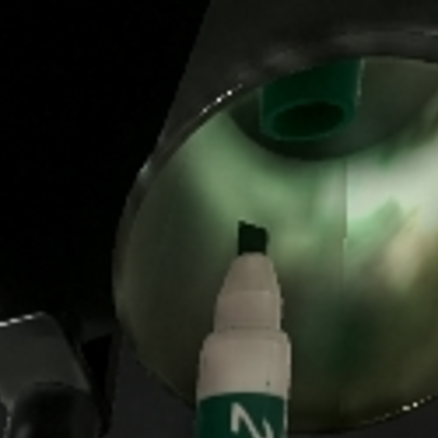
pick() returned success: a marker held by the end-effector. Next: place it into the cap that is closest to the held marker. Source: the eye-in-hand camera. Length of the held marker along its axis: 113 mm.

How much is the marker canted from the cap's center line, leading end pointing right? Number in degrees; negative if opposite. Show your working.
Leading end at (250, 222)
30 mm back along its center line: (238, 400)
If it were straight, that would be at (241, 403)
The difference has a component of 2.6 px left
At about 5.34 px/mm, that's 2.6 / 5.34 = 0.5 mm
Its tail end leans asin(0.5 / 30) = 1° that way, so its leading end points right
Answer: 1
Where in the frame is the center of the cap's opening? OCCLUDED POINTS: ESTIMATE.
(307, 120)
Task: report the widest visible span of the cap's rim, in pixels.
75 px
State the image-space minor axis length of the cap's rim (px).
33 px
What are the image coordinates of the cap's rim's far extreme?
(305, 136)
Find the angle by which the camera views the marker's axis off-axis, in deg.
67°
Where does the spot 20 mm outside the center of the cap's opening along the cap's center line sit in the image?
(298, 253)
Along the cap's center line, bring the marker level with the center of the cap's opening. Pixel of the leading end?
(255, 126)
